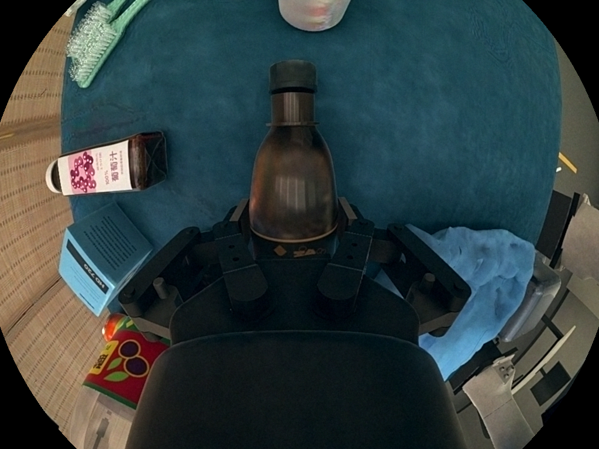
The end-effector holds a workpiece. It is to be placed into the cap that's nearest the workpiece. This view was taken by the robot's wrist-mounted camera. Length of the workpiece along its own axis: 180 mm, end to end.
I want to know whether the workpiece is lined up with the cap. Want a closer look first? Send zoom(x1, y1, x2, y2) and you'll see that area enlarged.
zoom(140, 20, 360, 240)
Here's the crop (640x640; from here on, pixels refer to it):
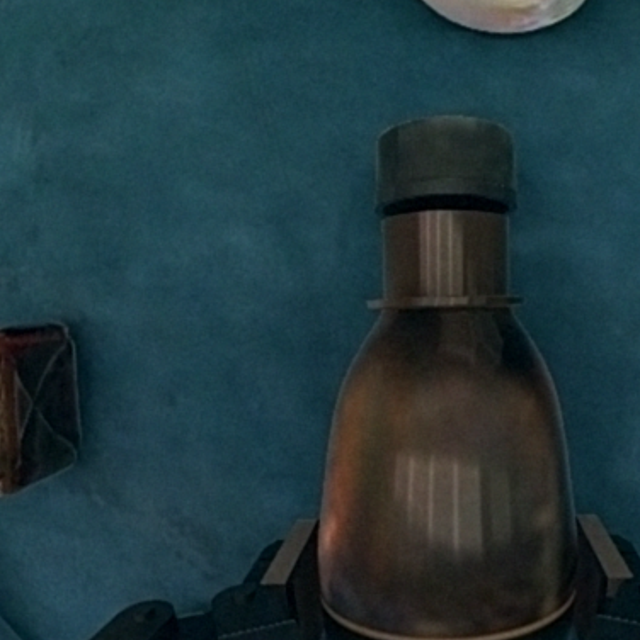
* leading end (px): (445, 218)
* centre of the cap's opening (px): (445, 209)
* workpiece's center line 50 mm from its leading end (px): (448, 453)
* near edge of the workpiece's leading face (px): (445, 209)
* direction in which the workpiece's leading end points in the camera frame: [-0.01, -0.90, -0.44]
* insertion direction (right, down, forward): [-0.01, -0.92, -0.39]
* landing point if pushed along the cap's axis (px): (445, 196)
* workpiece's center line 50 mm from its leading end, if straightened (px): (448, 456)
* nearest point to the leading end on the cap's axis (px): (446, 229)
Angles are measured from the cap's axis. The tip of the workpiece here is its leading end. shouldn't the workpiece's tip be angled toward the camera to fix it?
no
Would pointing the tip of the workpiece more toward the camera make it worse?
Yes
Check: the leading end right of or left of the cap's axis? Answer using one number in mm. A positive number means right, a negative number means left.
-0.2
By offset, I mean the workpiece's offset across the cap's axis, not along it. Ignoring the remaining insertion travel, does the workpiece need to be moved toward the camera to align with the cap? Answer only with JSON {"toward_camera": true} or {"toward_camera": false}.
{"toward_camera": false}
